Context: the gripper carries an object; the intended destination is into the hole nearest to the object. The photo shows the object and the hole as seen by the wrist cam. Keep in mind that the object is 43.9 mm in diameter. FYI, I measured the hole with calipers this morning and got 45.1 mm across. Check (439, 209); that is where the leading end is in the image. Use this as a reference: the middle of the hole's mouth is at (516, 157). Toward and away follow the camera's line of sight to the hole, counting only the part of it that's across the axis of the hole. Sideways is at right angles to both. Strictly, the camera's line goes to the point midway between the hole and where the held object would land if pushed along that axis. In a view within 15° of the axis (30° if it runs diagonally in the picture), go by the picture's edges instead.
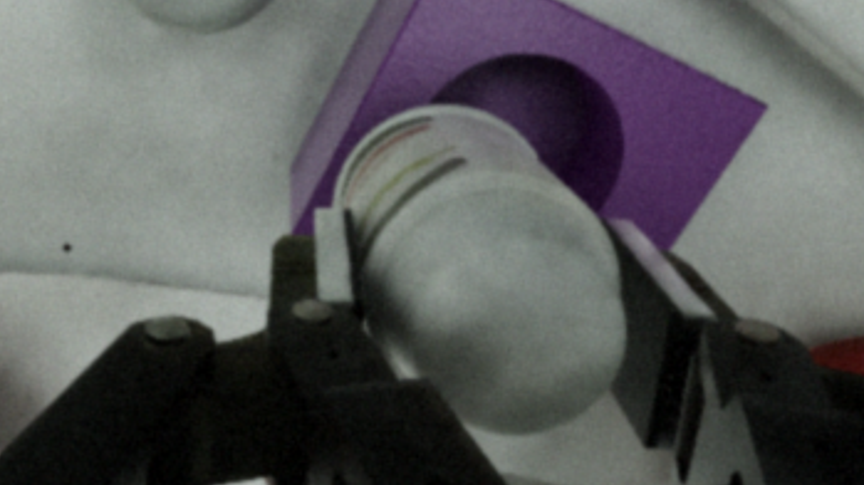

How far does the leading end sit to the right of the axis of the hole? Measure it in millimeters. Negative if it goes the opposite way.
-19

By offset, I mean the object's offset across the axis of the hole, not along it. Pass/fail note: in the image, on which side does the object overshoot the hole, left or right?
Left

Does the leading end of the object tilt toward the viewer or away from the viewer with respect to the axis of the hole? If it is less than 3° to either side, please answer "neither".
away

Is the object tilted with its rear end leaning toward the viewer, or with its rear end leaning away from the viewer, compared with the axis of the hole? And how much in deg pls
toward, 6°

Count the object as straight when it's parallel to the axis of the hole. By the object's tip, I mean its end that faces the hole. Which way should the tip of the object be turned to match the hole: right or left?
Right

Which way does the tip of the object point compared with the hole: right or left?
Left
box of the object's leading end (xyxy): [332, 103, 547, 309]
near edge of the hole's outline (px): (468, 68)
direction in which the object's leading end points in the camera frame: [0.04, -0.22, 0.97]
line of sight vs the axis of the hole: 23°
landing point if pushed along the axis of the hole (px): (431, 188)
